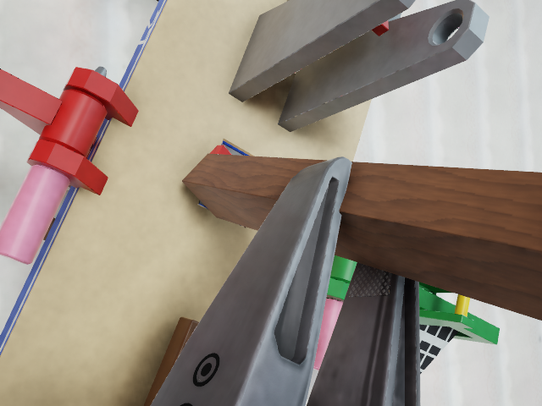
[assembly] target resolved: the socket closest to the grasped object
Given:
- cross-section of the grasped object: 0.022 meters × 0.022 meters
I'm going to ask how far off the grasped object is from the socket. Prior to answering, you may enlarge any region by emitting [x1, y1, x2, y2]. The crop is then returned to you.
[100, 120, 310, 330]
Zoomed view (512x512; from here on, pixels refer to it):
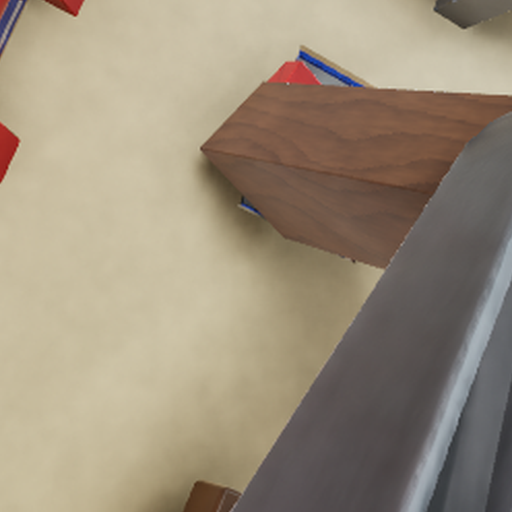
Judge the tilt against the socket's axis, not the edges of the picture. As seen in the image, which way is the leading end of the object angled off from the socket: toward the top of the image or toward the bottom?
top
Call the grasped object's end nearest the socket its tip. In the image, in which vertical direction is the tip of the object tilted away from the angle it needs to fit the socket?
Up
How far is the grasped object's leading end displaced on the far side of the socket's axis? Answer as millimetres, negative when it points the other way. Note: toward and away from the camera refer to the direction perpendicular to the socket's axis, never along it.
-12
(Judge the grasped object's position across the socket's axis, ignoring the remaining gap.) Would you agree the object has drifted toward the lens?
Yes
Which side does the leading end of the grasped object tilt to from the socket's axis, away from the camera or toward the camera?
Away
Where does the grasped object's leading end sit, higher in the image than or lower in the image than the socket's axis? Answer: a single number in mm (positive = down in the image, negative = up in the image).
-3
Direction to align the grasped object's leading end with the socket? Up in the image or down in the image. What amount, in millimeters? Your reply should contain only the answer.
Down, 3 mm
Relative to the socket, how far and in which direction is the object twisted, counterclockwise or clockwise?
It's twisted 19° clockwise.
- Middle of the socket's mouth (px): [328, 154]
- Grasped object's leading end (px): [282, 146]
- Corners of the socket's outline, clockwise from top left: [302, 46], [408, 107], [354, 261], [239, 205]
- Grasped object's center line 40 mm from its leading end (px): [395, 165]
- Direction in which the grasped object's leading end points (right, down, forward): [-0.50, -0.10, 0.86]
